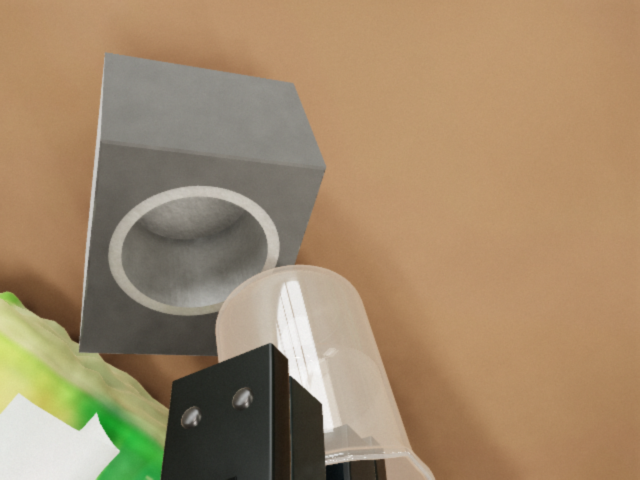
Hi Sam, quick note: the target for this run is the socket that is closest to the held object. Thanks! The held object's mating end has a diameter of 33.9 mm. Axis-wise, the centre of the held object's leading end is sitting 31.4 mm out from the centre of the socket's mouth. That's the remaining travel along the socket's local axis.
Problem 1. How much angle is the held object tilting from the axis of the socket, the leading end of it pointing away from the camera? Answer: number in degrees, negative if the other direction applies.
-0.7

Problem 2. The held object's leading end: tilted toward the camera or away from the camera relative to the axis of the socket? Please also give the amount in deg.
0.7 degrees toward

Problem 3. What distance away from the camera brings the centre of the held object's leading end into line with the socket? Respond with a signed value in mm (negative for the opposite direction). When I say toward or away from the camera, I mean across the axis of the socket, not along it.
5.0

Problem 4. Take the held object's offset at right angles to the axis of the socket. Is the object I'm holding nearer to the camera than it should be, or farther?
It's nearer than it should be.

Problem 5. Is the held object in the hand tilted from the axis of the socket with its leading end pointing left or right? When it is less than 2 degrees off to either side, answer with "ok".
ok
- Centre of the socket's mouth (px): (196, 255)
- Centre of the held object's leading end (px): (288, 312)
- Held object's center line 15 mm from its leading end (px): (299, 362)
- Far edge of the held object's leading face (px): (293, 356)
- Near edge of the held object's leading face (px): (282, 261)
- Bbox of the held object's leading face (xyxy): [218, 260, 356, 358]
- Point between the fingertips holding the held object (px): (284, 433)
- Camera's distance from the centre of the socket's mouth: 18.7 cm
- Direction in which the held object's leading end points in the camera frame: [-0.19, -0.64, 0.74]
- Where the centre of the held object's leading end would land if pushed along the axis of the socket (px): (267, 228)
